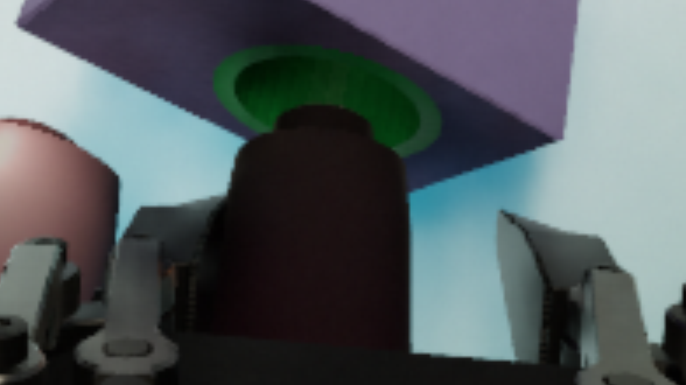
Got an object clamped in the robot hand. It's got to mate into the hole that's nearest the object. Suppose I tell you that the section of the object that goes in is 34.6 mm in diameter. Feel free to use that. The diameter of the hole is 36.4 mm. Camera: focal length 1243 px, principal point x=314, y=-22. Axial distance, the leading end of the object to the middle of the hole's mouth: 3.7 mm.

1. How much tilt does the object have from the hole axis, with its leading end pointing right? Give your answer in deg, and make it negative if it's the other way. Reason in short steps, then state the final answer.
Leading end at x=323, y=123
30 mm back along its center line: x=312, y=275
If it were straight, that would be at x=289, y=273
The difference has a component of 23.3 px right
At about 5.65 px/mm, that's 23.3 / 5.65 = 4.1 mm
Its rear end leans asin(4.1 / 30) = 8° that way, so its leading end points left
=> -8
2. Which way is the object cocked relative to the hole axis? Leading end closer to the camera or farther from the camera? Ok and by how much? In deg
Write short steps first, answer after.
If it were straight, the object would be seen about 64° from end-on
It's seen about 63° from end-on
Its rear end leans 64 - 63 = 1° closer to the camera, so its leading end points farther from the camera
=> farther, 1°
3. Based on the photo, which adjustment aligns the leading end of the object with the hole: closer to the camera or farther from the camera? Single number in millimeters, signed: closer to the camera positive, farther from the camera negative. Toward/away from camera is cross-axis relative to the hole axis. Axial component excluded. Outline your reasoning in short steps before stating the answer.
Leading end at x=323, y=123, hole at x=326, y=106
Gap along the axis ≈ 3.7 mm
Pushed straight in, it lands at x=327, y=106
Its miss has a component of 0.2 px farther from the camera
Scale that way ≈ 2.35 px/mm
Offset = 0.2 / 2.35 = 0.1 mm
=> +0.1
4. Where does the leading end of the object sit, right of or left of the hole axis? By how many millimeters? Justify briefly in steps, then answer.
Leading end at x=323, y=123, hole at x=326, y=106
Gap along the axis ≈ 3.7 mm
Pushed straight in, it lands at x=327, y=106
Its miss has a component of 1.8 px right
Scale that way ≈ 5.22 px/mm
Offset = 1.8 / 5.22 = 0.3 mm
=> right, 0.3 mm
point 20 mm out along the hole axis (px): x=304, y=201
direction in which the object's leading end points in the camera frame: [0.07, -0.83, 0.55]
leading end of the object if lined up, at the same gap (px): x=322, y=123
